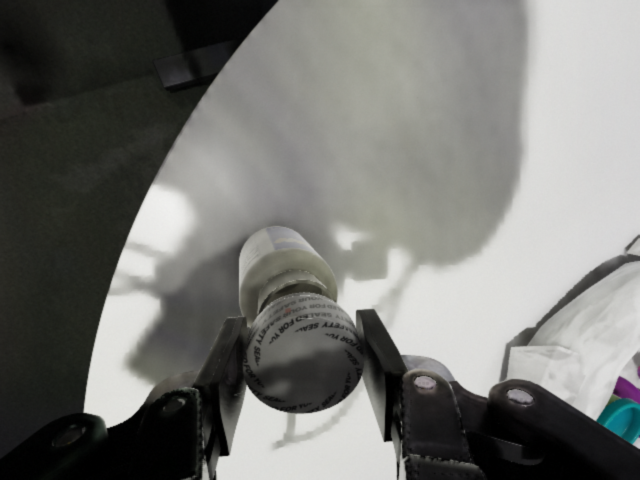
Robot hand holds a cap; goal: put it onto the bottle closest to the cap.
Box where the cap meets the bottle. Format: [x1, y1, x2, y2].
[240, 230, 410, 400]
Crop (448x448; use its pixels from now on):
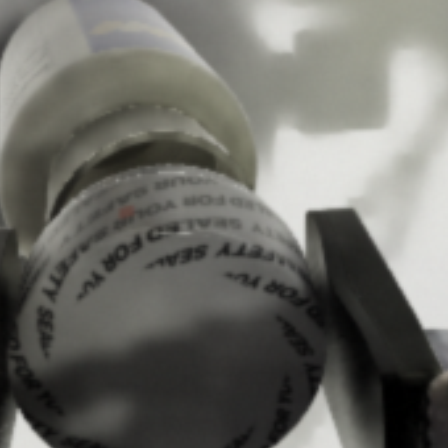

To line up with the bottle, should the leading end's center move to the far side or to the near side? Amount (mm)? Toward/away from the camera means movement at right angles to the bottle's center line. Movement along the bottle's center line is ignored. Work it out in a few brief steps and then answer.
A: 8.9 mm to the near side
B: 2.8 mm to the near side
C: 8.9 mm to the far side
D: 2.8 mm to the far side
Leading end at (166, 277), bottle at (156, 234)
Gap along the axis ≈ 7.3 mm
Pushed straight on, it lands at (156, 252)
Its miss has a component of 16.2 px to the far side
Scale that way ≈ 5.83 px/mm
Offset = 16.2 / 5.83 = 2.8 mm
Answer: B

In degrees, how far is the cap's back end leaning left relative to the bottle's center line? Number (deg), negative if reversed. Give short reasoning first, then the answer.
Leading end at (166, 277)
10 mm back along its center line: (167, 325)
If it were straight, that would be at (181, 316)
The difference has a component of 16.4 px left
At about 7.72 px/mm, that's 16.4 / 7.72 = 2.1 mm
Its back end leans asin(2.1 / 10) = 12° that way, so its leading end points right
Answer: 12

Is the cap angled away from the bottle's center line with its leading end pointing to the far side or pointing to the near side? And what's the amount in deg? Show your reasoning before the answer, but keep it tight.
If it were straight, the cap would be seen about 33° from end-on
It's seen about 37° from end-on
Its back end leans 37 - 33 = 4° to the far side, so its leading end points to the near side
Answer: Near side, 4 deg

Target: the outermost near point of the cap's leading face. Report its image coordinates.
(121, 170)

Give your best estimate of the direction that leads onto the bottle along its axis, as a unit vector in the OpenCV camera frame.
[-0.26, -0.22, 0.94]

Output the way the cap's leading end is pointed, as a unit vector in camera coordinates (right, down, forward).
[-0.07, -0.34, 0.94]
